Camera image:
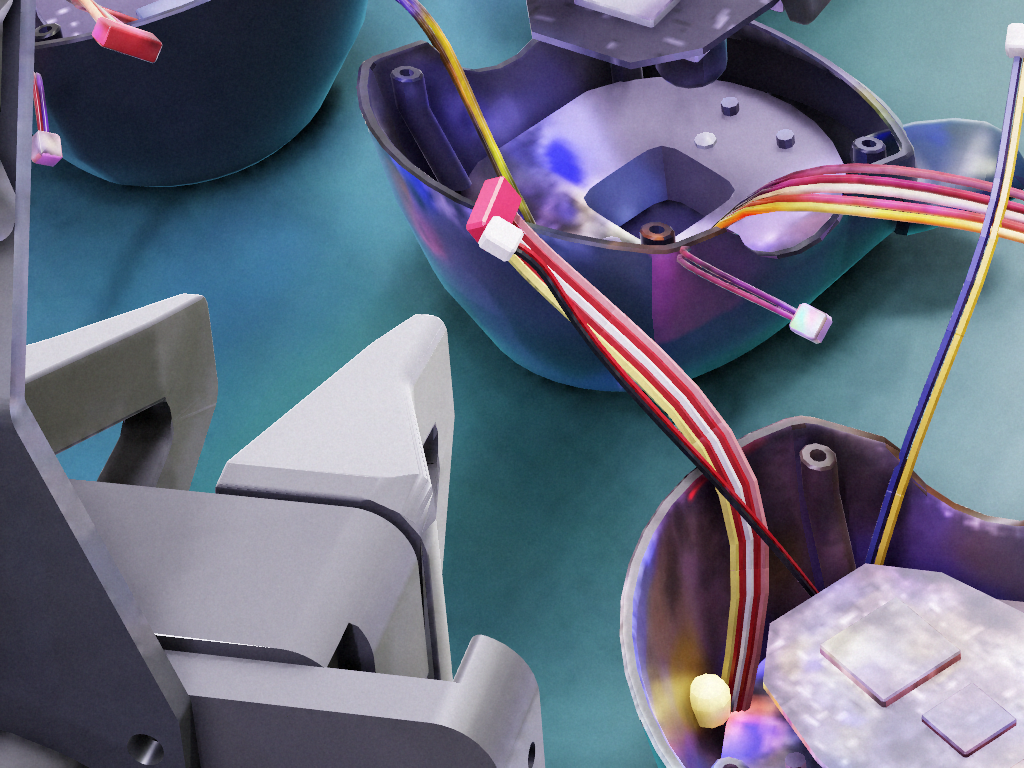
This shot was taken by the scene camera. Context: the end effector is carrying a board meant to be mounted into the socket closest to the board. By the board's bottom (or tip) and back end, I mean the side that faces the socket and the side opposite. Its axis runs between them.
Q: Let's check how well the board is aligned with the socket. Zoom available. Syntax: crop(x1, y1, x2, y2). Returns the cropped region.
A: crop(570, 0, 980, 410)
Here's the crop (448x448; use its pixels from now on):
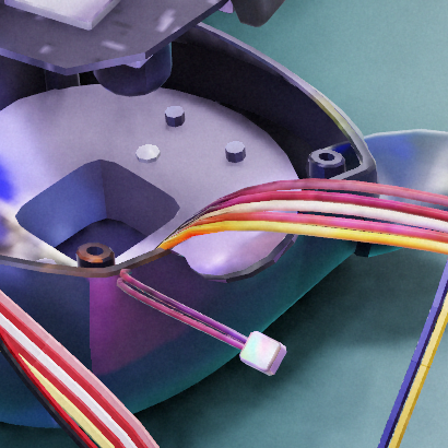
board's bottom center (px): (133,77)
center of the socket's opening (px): (97,212)
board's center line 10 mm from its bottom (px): (130,23)
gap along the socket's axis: 30.1 mm
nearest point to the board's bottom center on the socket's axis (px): (79,62)
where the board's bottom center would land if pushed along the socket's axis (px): (149,227)
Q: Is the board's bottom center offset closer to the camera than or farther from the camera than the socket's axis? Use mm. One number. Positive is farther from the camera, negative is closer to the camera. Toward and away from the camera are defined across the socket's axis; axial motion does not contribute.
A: -5.2
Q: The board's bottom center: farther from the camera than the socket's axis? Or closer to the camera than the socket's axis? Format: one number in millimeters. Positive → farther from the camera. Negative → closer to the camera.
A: -5.2
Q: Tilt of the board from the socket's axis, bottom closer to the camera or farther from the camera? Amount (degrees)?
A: 2.2° closer
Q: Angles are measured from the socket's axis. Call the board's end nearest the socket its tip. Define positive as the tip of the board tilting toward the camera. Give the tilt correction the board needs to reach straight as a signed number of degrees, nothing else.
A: -2.2
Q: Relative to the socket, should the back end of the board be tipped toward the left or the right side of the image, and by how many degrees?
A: Toward the left side, 2.4 degrees
